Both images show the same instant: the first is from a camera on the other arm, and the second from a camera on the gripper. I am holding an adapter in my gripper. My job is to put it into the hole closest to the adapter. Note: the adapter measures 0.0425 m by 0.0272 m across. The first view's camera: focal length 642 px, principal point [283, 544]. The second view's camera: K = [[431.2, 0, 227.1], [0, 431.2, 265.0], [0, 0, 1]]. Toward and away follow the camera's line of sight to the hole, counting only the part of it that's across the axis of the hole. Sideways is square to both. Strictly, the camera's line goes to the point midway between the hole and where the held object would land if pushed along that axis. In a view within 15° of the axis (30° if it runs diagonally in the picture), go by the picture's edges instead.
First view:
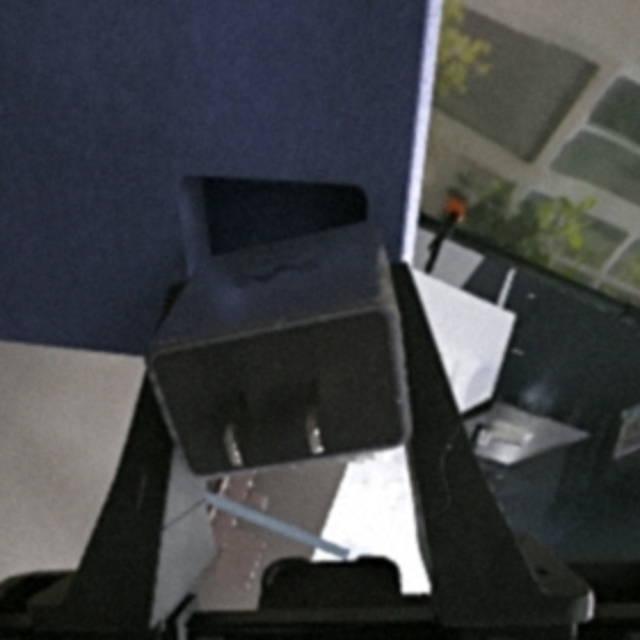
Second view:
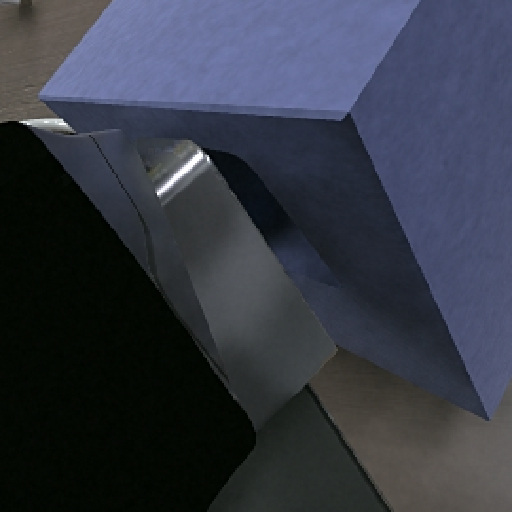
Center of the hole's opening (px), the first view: [271, 245]
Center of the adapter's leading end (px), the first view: [296, 300]
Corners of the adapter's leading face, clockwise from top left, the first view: [192, 260], [379, 217], [394, 339], [225, 371]
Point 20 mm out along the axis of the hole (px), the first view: [247, 285]
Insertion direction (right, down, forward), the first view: [0.24, -0.72, 0.65]
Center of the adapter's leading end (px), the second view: [240, 243]
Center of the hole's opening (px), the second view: [249, 219]
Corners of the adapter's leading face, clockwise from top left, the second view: [137, 134], [201, 136], [346, 356], [260, 299]
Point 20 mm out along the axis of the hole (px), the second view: [192, 306]
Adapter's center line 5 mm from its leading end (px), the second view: [218, 263]
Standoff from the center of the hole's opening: 7.4 mm
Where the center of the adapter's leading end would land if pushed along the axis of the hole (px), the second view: [263, 207]
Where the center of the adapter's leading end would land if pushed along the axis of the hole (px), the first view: [303, 285]
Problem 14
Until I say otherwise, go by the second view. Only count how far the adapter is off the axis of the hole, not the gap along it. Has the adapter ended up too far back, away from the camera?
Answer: No
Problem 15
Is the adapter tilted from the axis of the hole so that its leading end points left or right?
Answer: Right
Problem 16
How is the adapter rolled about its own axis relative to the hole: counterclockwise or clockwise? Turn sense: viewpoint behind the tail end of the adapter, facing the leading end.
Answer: Counterclockwise
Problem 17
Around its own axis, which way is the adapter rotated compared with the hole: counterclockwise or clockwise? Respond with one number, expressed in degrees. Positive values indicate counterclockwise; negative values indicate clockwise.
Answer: 13
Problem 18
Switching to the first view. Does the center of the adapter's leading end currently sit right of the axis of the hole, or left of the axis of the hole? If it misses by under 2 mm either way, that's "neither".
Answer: Right
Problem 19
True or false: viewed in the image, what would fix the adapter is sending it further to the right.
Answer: False
